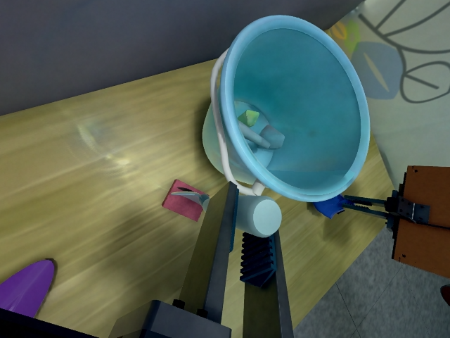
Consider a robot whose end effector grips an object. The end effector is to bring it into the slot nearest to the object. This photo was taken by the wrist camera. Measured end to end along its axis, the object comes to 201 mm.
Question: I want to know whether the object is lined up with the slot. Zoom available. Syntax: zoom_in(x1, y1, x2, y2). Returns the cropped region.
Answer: zoom_in(120, 150, 220, 250)
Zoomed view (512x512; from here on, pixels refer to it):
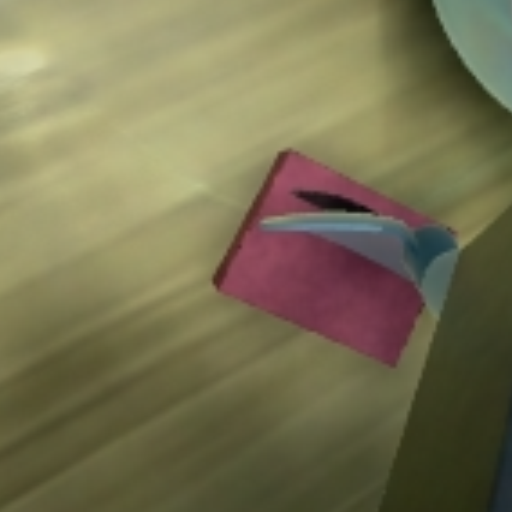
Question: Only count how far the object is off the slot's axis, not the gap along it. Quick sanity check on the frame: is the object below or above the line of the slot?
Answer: Below
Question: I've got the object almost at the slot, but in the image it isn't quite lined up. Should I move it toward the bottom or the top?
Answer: top
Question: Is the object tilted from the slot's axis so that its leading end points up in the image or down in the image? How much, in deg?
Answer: 3.6° down
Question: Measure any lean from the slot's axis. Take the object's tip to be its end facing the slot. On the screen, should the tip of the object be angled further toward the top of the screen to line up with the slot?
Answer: Yes
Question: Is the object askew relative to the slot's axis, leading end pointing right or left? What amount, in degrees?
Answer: 1.4° left
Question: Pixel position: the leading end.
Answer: (352,247)
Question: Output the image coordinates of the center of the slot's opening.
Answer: (358,214)
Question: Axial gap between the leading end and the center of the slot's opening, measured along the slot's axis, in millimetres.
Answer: Hard to tell from nearly end-on: probably 0 to 28 mm. A look from the side would settle it.
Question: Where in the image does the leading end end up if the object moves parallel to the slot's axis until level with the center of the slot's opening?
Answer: (340,242)
